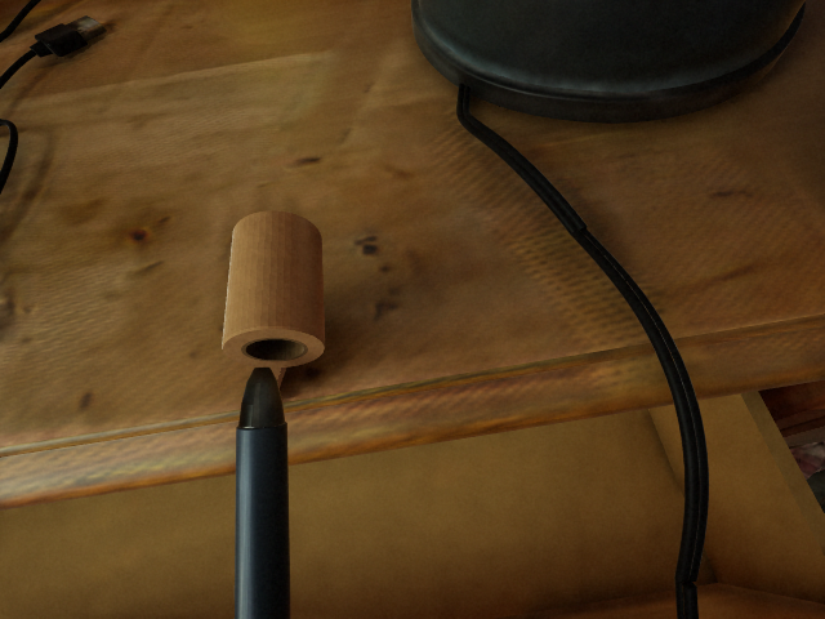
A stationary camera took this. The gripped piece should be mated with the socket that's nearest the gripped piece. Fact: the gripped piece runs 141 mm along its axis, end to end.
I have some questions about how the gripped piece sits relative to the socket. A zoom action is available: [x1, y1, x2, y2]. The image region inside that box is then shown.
[90, 300, 350, 560]
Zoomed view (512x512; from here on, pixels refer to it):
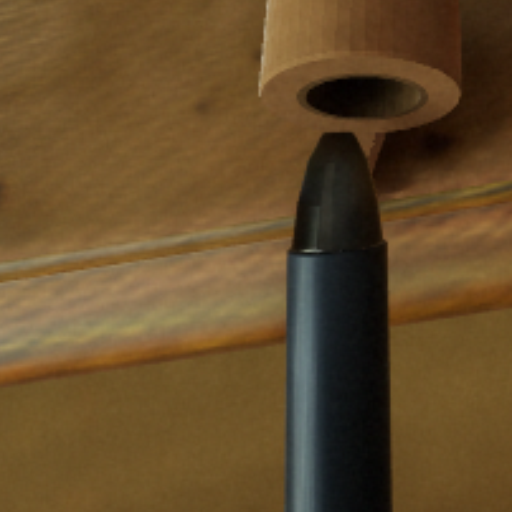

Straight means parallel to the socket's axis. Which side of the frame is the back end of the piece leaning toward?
Right

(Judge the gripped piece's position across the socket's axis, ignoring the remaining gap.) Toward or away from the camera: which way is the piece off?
Away from the camera

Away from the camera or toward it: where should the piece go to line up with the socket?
Toward it

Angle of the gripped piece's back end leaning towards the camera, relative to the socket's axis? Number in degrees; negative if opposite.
-15

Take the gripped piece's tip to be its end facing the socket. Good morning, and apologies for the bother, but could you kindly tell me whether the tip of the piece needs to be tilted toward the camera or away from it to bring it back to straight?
Away

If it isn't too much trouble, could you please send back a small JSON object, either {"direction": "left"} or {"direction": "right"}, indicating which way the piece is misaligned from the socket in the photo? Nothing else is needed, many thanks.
{"direction": "left"}
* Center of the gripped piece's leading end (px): x=337, y=130
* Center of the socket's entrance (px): x=364, y=98
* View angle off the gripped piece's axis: 84°
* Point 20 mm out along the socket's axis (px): x=358, y=286
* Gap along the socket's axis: 2.5 mm
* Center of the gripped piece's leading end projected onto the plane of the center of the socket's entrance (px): x=338, y=109
